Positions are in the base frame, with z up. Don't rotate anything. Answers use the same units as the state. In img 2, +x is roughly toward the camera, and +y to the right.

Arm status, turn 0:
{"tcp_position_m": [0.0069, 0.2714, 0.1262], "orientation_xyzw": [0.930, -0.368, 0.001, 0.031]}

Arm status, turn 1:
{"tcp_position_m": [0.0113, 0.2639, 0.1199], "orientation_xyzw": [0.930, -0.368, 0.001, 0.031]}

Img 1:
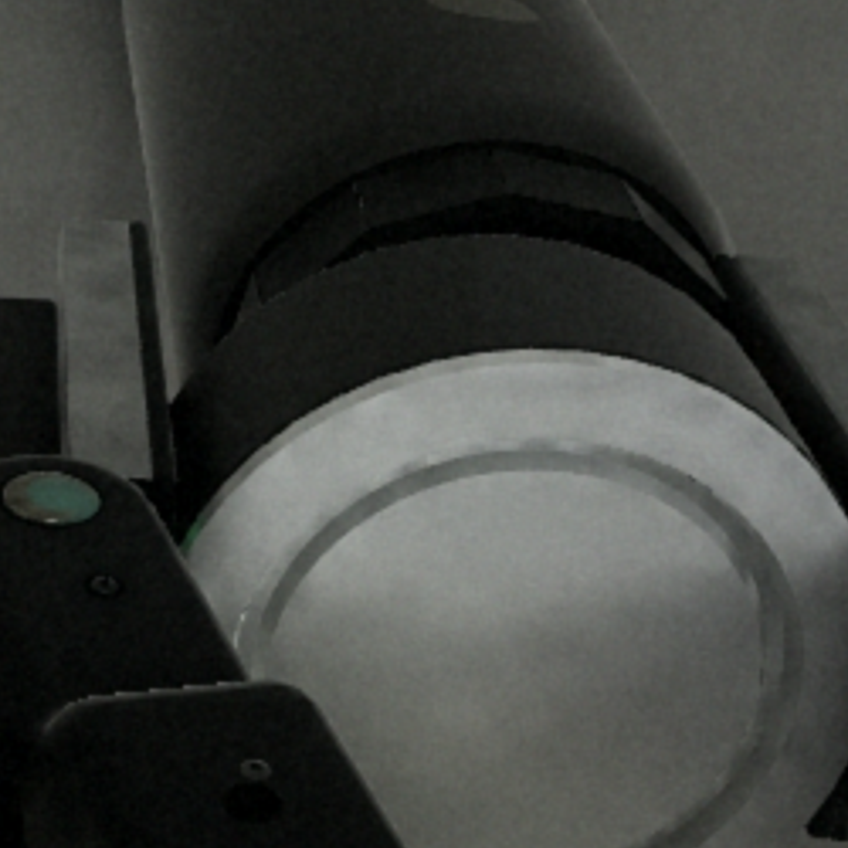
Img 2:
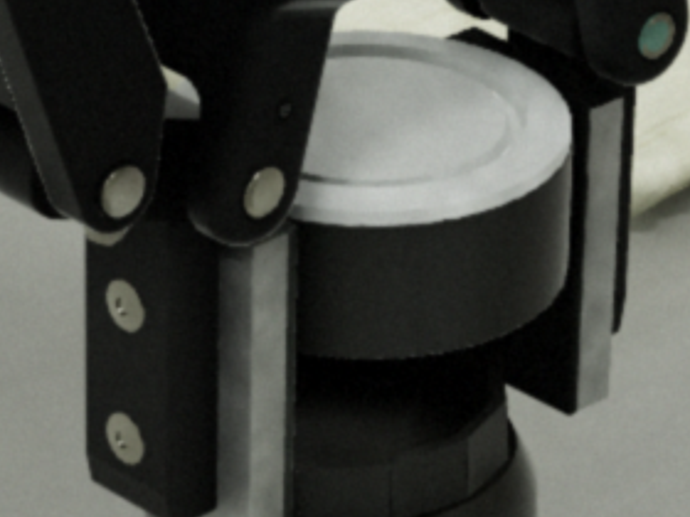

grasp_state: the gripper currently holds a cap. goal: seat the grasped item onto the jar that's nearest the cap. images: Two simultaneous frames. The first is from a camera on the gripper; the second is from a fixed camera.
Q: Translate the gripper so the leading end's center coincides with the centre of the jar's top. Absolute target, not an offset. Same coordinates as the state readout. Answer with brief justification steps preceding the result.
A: Now at [0.0113, 0.2639, 0.1199]
Move by [0.0031, -0.0033, -0.0128]
x: 0.0113 + 0.0031 = 0.0144
y: 0.2639 - 0.0033 = 0.2606
z: 0.1199 - 0.0128 = 0.1071
Answer: [0.0144, 0.2606, 0.1071]
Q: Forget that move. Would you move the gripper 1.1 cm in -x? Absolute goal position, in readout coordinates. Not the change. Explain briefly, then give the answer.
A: Now at [0.0113, 0.2639, 0.1199]
Move by [-0.0110, 0.0000, 0.0000]
x: 0.0113 - 0.0110 = 0.0003
y: 0.2639 + 0.0000 = 0.2639
z: 0.1199 + 0.0000 = 0.1199
Answer: [0.0003, 0.2639, 0.1199]
